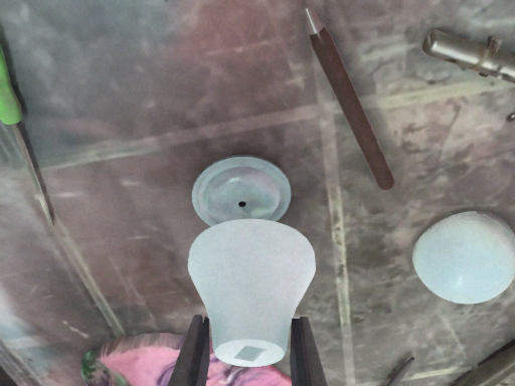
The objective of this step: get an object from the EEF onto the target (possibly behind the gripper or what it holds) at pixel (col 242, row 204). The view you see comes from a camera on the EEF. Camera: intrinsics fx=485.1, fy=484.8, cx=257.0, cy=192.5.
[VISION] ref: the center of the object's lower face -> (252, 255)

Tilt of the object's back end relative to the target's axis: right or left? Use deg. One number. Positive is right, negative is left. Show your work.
Leading end at (252, 255)
30 mm back along its center line: (250, 314)
If it were straight, that would be at (256, 307)
The difference has a component of 6.3 px left
At about 2.37 px/mm, that's 6.3 / 2.37 = 2.7 mm
Its back end leans asin(2.7 / 30) = 5° that way, so its leading end points right
Answer: -5
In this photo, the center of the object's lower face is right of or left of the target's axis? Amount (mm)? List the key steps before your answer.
Leading end at (252, 255), target at (242, 204)
Gap along the axis ≈ 28.5 mm
Pushed straight on, it lands at (248, 215)
Its miss has a component of 5.6 px right
Scale that way ≈ 1.97 px/mm
Offset = 5.6 / 1.97 = 2.8 mm
Answer: right, 2.8 mm
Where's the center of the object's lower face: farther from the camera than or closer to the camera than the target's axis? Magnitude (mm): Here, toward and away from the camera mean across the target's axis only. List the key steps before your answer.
Leading end at (252, 255), target at (242, 204)
Gap along the axis ≈ 28.5 mm
Pushed straight on, it lands at (248, 215)
Its miss has a component of 11.4 px farther from the camera
Scale that way ≈ 1.5 px/mm
Offset = 11.4 / 1.5 = 7.6 mm
Answer: farther, 7.6 mm
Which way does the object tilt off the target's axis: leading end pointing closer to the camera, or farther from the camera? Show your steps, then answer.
Leading end at (252, 255)
30 mm back along its center line: (250, 314)
If it were straight, that would be at (256, 307)
The difference has a component of 8.3 px farther from the camera
At about 1.49 px/mm, that's 8.3 / 1.49 = 5.6 mm
Its back end leans asin(5.6 / 30) = 11° that way, so its leading end points closer to the camera
Answer: closer
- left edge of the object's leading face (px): (190, 255)
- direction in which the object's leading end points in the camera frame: [0.01, -0.76, 0.65]
